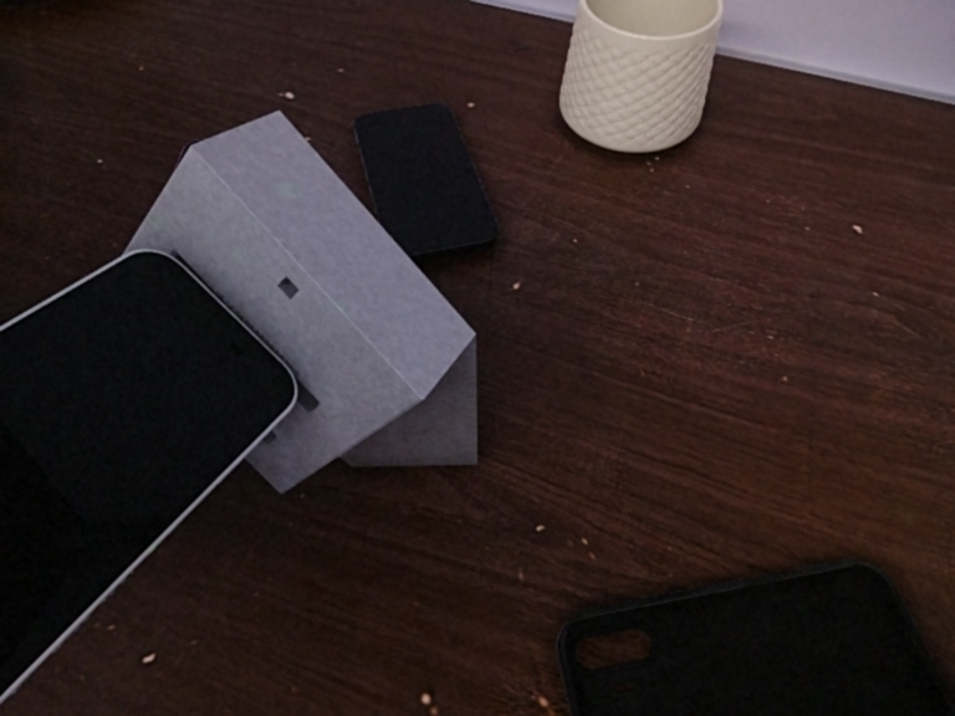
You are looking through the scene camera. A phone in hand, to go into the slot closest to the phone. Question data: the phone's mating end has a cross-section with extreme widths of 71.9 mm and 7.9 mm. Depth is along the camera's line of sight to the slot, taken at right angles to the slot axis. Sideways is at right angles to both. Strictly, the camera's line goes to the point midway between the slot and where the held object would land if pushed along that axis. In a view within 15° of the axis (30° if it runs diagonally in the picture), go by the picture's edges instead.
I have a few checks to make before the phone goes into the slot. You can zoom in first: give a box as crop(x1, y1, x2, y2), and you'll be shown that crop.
crop(0, 100, 470, 570)
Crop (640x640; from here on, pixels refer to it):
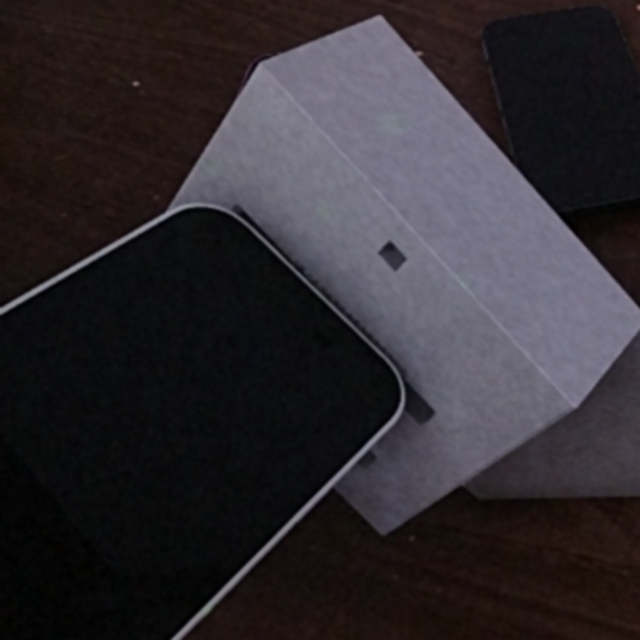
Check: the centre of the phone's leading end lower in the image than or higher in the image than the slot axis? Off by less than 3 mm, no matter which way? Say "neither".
Higher
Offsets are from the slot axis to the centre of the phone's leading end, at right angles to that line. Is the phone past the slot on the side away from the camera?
No
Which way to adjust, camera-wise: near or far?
Far.
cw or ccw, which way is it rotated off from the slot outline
ccw
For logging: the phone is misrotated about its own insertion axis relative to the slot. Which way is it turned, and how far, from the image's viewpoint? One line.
counterclockwise 1.9 degrees
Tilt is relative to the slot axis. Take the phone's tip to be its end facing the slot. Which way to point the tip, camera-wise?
Away from the camera.
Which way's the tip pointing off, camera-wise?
Toward the camera.
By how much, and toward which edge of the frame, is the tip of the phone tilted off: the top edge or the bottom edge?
1.7° toward the top edge
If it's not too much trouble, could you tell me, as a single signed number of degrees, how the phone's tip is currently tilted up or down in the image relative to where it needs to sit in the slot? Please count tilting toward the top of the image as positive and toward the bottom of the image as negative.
+1.7°
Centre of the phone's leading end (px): (316, 298)
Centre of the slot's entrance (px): (332, 318)
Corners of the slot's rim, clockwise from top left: (236, 202), (437, 414), (421, 426), (223, 220)
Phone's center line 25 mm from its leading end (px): (244, 354)
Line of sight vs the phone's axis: 54.9°
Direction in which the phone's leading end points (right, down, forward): [0.41, -0.55, 0.72]
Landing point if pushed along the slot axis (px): (324, 293)
